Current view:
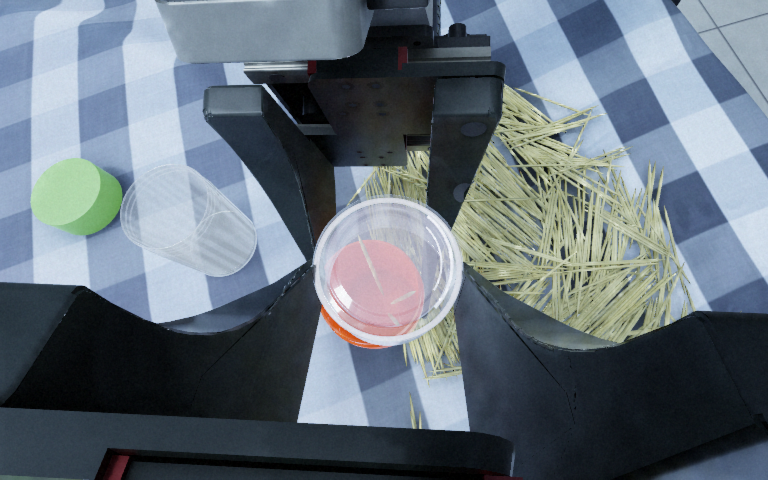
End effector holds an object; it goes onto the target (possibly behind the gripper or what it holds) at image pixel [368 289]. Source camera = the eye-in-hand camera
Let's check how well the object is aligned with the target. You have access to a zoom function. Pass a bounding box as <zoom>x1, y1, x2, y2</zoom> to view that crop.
<zoom>260, 180, 500, 420</zoom>
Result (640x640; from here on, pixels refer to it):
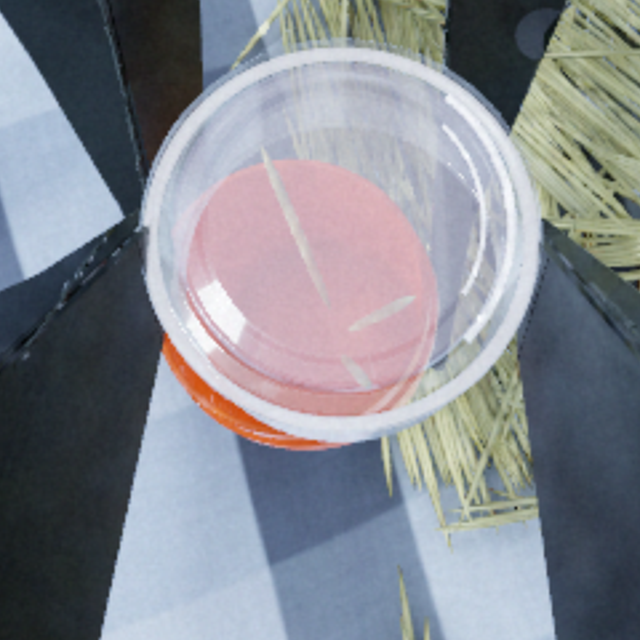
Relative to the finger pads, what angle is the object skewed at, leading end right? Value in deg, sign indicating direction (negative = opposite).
0
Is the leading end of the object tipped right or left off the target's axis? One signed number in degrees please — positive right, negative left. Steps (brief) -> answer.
Leading end at (341, 274)
30 mm back along its center line: (340, 224)
If it were straight, that would be at (319, 224)
The difference has a component of 20.9 px right
At about 8.17 px/mm, that's 20.9 / 8.17 = 2.6 mm
Its tail end leans asin(2.6 / 30) = 5° that way, so its leading end points left
Answer: -5
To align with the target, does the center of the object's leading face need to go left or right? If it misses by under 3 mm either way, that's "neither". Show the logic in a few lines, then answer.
Leading end at (341, 274), target at (289, 291)
Gap along the axis ≈ 12.4 mm
Pushed straight on, it lands at (348, 290)
Its miss has a component of 59.0 px right
Scale that way ≈ 6.28 px/mm
Offset = 59.0 / 6.28 = 9.4 mm
Answer: left
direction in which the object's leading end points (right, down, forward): [0.01, 0.30, 0.95]
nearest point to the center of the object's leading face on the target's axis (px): (278, 275)
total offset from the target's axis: 9.4 mm
